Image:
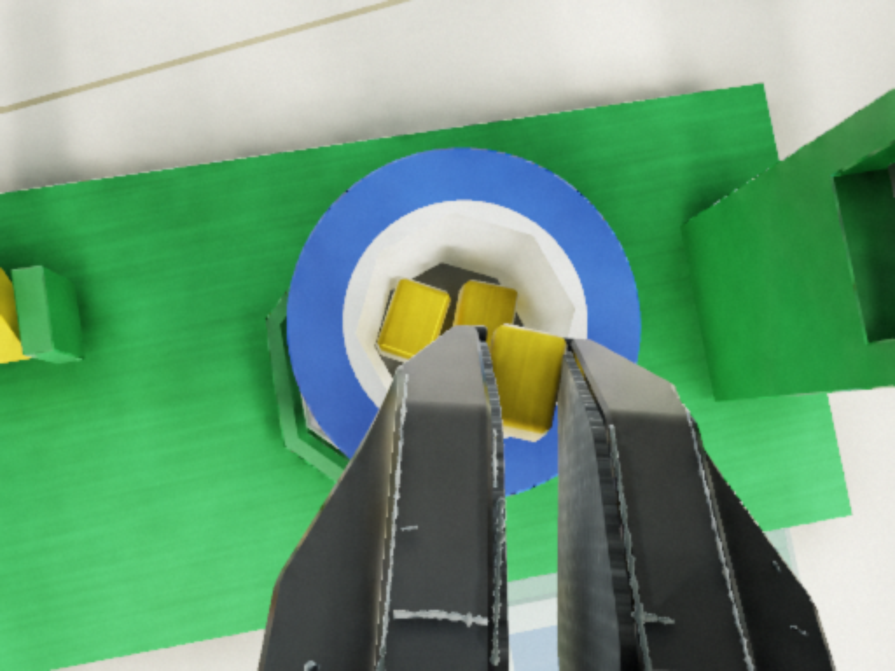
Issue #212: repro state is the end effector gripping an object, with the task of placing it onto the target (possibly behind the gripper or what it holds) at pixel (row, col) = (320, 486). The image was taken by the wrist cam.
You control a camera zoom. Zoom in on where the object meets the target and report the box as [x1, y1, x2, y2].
[290, 150, 710, 570]
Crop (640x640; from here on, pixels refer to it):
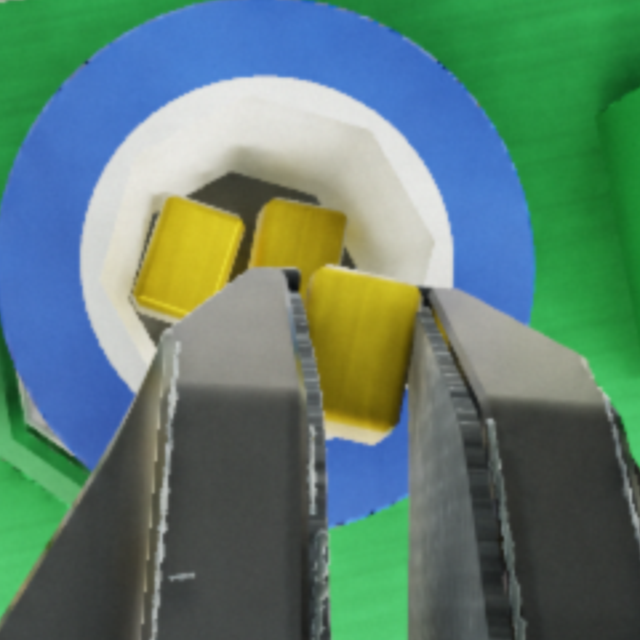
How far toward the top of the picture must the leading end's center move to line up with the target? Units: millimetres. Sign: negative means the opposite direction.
11
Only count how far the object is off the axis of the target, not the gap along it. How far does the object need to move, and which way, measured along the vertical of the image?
11 mm toward the top
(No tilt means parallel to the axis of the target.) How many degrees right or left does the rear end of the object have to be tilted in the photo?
3.8° right.
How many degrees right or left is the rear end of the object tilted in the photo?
3.8° left.
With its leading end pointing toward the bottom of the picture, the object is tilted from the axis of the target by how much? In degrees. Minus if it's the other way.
7.8
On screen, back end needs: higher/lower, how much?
Lower, 7.8°
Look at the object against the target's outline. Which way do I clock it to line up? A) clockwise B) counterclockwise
B
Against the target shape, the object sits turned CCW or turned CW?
CW
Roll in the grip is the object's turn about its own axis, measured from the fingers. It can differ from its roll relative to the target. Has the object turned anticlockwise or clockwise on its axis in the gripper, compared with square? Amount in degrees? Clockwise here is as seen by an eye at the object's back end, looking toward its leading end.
clockwise, 9.0 degrees
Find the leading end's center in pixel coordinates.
x=346, y=365
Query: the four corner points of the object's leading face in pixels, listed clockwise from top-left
x=307, y=284, x=412, y=306, x=385, y=449, x=278, y=426
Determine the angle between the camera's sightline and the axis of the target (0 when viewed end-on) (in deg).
9.7 degrees
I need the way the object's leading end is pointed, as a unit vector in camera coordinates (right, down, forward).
[-0.02, 0.23, 0.97]
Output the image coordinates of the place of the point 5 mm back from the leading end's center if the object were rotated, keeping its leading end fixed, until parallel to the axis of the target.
x=357, y=362
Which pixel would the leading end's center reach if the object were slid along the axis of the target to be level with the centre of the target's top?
x=301, y=378
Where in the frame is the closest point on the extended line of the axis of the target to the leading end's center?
x=343, y=219
